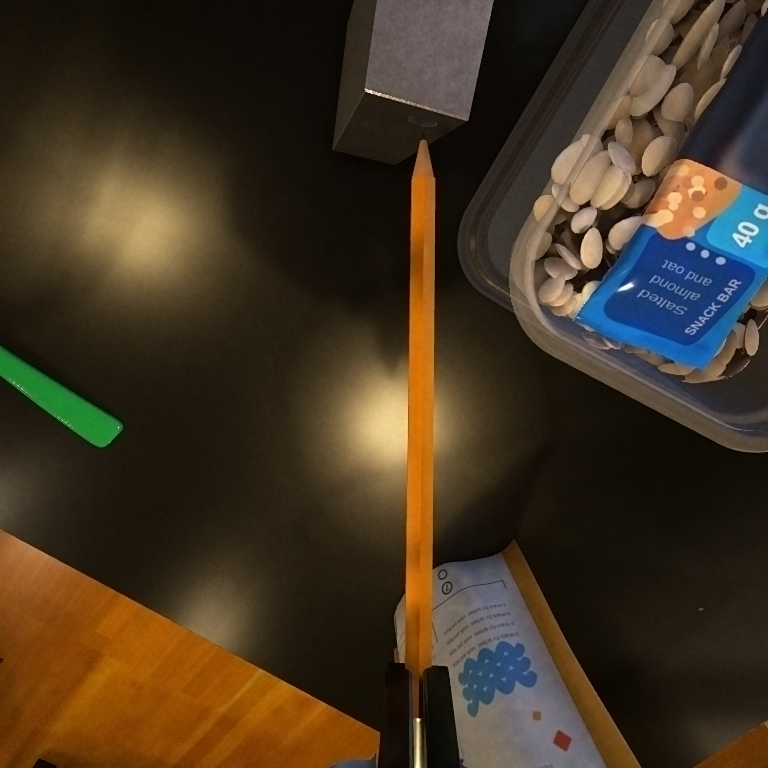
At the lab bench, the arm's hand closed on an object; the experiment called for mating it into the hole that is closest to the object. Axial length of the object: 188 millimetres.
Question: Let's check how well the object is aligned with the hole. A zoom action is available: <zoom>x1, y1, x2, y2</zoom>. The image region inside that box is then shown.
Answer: <zoom>330, 90, 470, 230</zoom>
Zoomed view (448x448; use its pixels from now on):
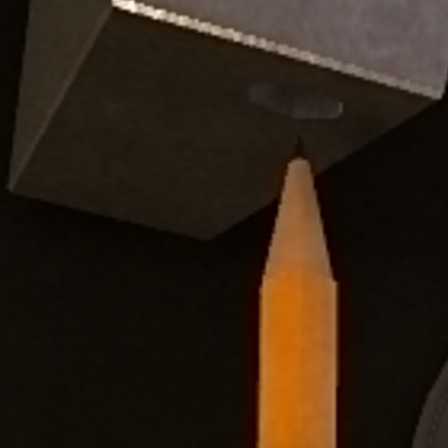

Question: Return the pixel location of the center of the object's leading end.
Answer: (299, 136)

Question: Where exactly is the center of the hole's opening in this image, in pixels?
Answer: (294, 101)

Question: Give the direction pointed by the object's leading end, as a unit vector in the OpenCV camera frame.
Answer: [0.02, -0.99, 0.10]

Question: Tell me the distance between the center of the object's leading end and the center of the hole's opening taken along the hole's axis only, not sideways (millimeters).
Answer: 3 mm

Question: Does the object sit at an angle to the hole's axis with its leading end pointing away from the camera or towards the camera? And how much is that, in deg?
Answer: away, 24°

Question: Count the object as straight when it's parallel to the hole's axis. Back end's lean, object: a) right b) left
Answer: a

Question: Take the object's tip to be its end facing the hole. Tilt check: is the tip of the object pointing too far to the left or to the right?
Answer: left

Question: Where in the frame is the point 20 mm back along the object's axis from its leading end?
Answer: (297, 334)
